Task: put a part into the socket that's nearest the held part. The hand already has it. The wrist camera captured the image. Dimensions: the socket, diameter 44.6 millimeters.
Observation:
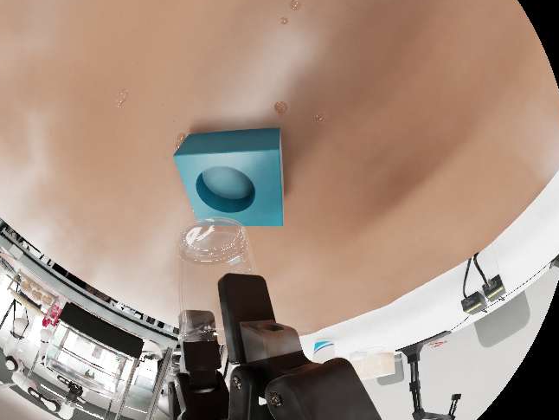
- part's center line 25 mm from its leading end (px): [216, 272]
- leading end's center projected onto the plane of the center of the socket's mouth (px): [225, 191]
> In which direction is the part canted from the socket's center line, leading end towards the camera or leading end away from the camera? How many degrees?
towards, 1°
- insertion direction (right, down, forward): [0.18, -0.62, 0.77]
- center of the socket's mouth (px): [225, 191]
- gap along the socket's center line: 41 mm
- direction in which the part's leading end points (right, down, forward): [-0.18, -0.71, 0.68]
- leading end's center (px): [210, 234]
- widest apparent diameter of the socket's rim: 61 px
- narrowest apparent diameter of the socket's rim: 45 px
